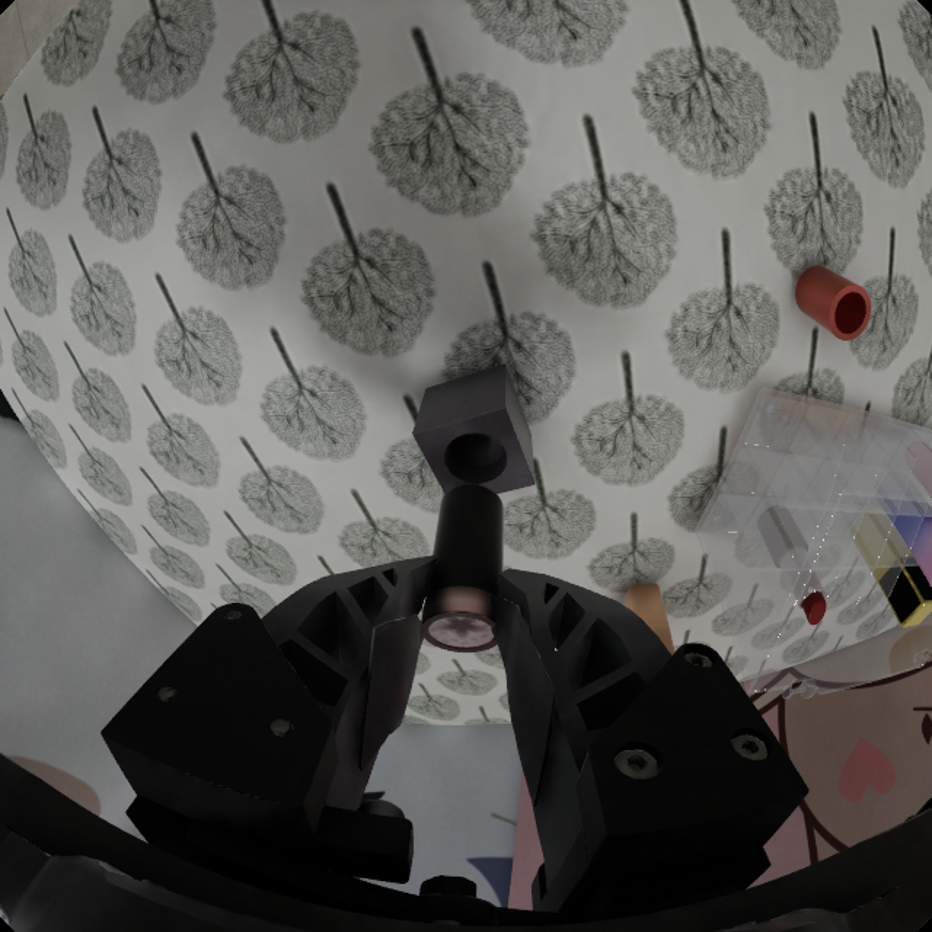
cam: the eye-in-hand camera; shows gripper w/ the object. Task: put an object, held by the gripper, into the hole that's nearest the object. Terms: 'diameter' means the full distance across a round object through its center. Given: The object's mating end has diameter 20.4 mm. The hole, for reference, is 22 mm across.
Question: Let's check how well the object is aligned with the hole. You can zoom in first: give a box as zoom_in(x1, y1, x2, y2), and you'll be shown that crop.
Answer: zoom_in(270, 360, 630, 720)
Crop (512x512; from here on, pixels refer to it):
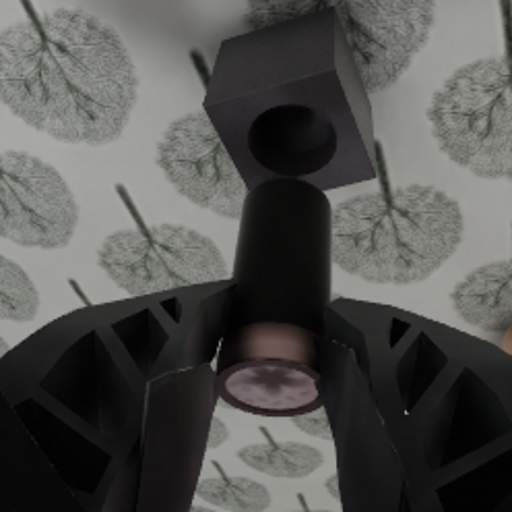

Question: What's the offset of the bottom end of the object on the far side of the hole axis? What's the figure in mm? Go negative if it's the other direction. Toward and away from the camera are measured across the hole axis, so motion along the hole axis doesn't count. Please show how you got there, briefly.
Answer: Leading end at [286, 211], hole at [292, 141]
Gap along the axis ≈ 19.9 mm
Pushed straight in, it lands at [291, 156]
Its miss has a component of 14.5 px farther from the camera
Scale that way ≈ 3.18 px/mm
Offset = 14.5 / 3.18 = 4.6 mm
Final answer: 4.6

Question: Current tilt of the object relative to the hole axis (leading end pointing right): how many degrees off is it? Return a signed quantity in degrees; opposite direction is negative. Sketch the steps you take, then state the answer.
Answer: Leading end at [286, 211]
30 mm back along its center line: [278, 319]
If it were straight, that would be at [276, 319]
The difference has a component of 1.5 px right
At about 5.18 px/mm, that's 1.5 / 5.18 = 0.3 mm
Its rear end leans asin(0.3 / 30) = 1° that way, so its leading end points left
Final answer: -1

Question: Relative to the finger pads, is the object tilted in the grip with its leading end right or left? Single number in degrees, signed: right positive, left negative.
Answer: 0

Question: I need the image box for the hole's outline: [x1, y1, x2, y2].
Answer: [247, 104, 336, 175]

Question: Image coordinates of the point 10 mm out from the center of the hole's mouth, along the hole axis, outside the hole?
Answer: [289, 168]
